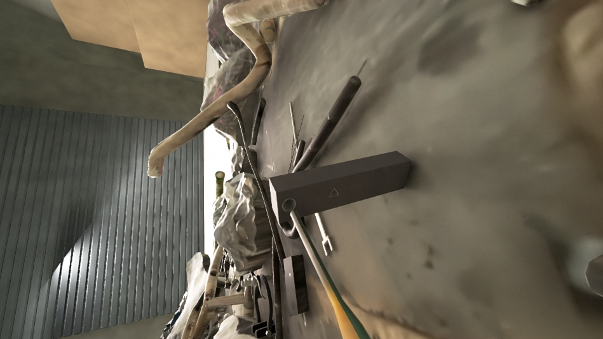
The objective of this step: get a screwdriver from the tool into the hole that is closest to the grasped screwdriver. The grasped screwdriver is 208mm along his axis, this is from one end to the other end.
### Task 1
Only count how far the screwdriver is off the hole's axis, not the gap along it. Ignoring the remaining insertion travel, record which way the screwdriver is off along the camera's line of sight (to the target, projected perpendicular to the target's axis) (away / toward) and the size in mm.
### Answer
Toward, 4.4 mm
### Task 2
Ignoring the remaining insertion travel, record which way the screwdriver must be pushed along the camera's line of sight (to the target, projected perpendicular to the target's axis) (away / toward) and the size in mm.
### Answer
Away, 4.4 mm
